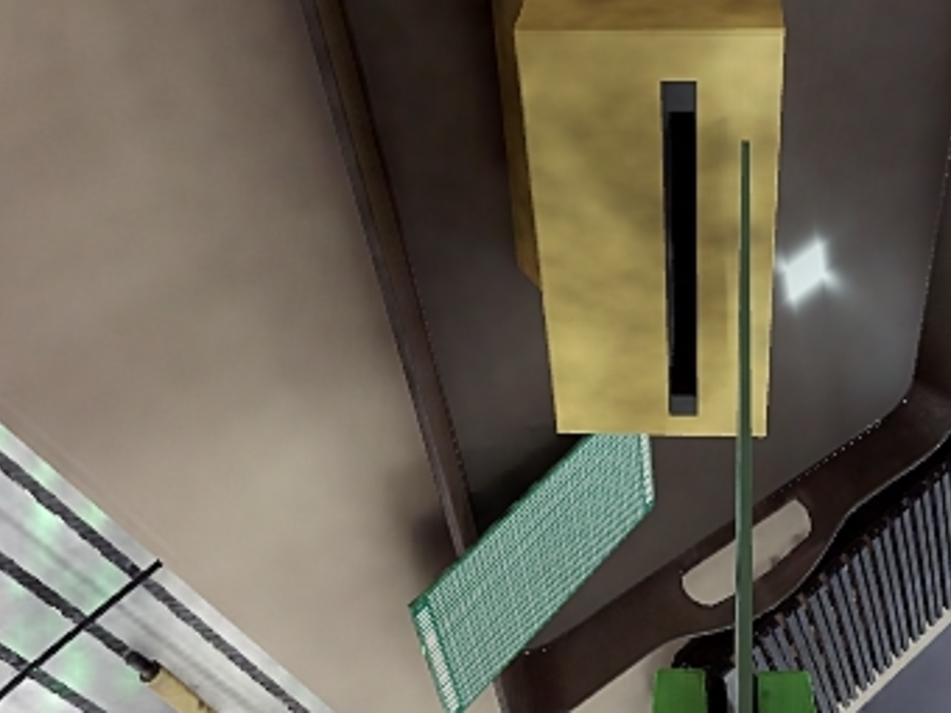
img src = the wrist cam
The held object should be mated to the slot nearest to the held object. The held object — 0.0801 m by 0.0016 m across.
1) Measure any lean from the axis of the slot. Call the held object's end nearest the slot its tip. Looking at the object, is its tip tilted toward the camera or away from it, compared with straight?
toward
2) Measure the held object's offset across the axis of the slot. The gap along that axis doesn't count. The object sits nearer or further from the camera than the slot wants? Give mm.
Nearer, 5 mm.
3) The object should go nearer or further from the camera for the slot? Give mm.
Further, 5 mm.
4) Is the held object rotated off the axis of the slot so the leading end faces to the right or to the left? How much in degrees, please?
Right, 1°
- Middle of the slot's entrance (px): (681, 266)
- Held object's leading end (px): (742, 289)
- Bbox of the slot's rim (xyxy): [663, 111, 695, 395]
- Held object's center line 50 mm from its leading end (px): (742, 472)
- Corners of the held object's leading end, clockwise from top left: (741, 140), (749, 140), (743, 410), (737, 410)
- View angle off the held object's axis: 42°
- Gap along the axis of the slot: 14 mm
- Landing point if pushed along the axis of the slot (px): (741, 252)
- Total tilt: 3°
